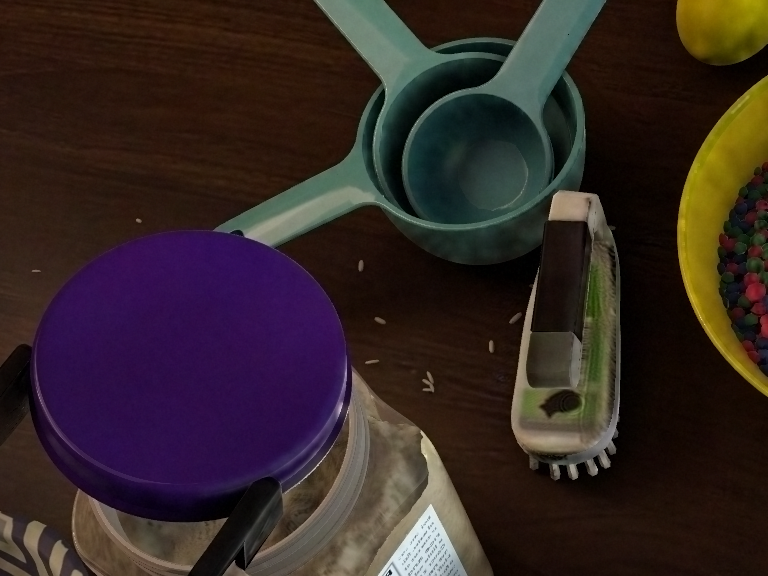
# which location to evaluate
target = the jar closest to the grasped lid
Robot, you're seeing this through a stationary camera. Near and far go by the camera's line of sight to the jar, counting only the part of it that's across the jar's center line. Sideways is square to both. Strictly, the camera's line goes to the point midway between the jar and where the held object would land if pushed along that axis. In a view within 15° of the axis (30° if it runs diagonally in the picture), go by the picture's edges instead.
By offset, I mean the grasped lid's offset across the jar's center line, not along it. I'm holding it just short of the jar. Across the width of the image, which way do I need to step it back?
To the left.
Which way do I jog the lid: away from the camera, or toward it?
toward
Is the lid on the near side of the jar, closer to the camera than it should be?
No
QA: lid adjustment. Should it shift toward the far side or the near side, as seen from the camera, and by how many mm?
Near side, 2.5 mm
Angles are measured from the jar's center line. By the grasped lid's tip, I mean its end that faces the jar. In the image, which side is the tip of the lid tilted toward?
Left
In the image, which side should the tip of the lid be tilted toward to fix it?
Right
